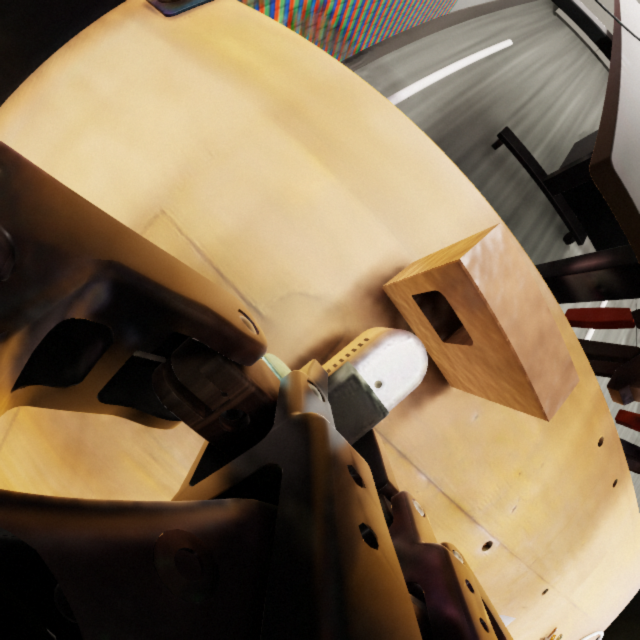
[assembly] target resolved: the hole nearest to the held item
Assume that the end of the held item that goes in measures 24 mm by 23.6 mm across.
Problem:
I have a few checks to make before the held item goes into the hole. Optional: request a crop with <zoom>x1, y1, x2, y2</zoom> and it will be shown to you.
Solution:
<zoom>300, 270, 520, 490</zoom>
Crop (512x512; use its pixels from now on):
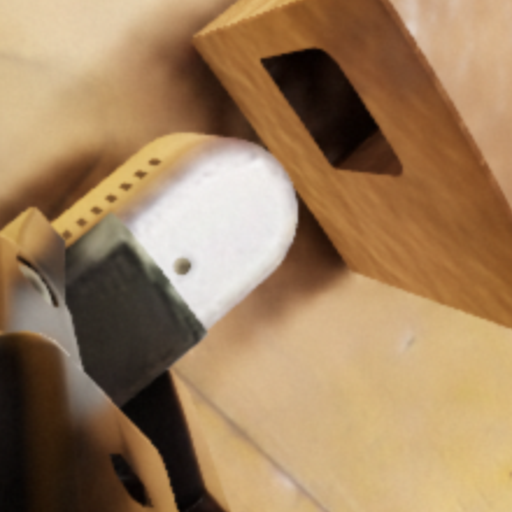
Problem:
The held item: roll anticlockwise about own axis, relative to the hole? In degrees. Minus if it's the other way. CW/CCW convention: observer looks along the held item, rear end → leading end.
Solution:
-2
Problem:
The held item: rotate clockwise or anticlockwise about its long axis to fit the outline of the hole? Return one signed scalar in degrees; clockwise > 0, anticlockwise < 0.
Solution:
-2
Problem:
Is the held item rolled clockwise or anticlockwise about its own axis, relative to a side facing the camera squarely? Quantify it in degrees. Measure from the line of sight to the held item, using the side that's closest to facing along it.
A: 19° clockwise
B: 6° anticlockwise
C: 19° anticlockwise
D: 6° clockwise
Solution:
A
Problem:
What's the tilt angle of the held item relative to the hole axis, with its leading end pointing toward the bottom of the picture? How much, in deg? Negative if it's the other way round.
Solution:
-1
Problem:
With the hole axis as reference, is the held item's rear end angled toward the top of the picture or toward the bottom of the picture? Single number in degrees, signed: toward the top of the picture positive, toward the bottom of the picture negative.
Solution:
-1
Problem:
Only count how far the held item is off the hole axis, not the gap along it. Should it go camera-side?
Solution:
No.
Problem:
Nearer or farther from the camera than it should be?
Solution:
nearer
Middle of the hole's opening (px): (330, 114)
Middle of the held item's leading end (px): (257, 162)
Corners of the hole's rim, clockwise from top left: (257, 59), (325, 44), (411, 178), (333, 169)
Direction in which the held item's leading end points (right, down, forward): [0.77, -0.63, 0.10]
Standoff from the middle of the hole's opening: 16 mm
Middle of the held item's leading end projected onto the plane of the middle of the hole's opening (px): (325, 102)
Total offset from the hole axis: 3 mm
